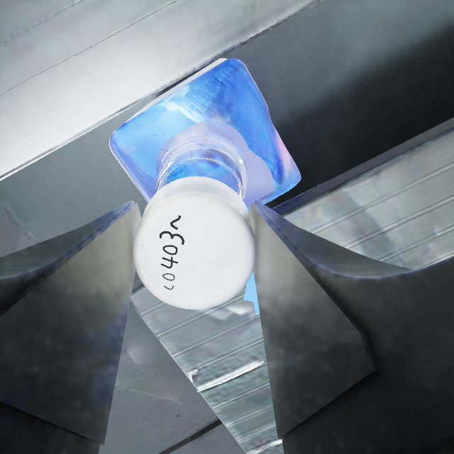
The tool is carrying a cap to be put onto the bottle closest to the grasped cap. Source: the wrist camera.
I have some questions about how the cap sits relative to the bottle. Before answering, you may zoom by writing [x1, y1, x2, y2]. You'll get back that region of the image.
[80, 130, 290, 340]
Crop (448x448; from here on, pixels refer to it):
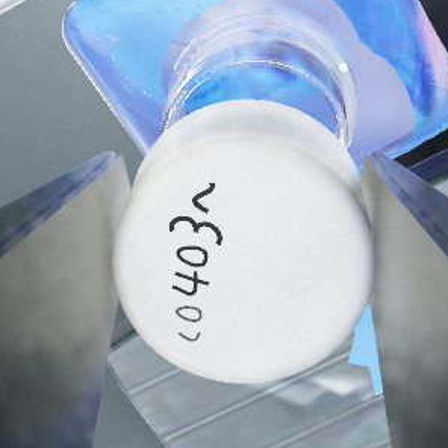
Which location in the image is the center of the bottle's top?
(253, 148)
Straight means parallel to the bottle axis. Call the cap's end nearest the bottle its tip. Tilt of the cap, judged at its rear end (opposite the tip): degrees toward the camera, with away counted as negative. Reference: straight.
7°
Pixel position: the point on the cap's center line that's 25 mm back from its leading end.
(245, 267)
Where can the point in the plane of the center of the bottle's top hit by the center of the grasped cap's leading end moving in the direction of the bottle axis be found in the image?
(250, 200)
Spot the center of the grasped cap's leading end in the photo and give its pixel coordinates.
(249, 214)
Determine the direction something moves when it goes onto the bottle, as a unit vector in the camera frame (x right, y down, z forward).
[-0.04, -0.41, 0.91]
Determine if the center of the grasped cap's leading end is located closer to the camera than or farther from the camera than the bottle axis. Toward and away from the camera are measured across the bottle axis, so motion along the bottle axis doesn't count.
Farther
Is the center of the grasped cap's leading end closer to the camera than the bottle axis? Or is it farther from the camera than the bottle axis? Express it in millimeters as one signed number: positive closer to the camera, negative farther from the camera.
-10
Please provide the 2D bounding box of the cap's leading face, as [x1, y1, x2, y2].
[132, 98, 365, 320]
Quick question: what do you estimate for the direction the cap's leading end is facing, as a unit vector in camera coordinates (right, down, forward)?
[-0.05, -0.30, 0.95]
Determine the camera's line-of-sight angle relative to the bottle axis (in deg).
20 degrees
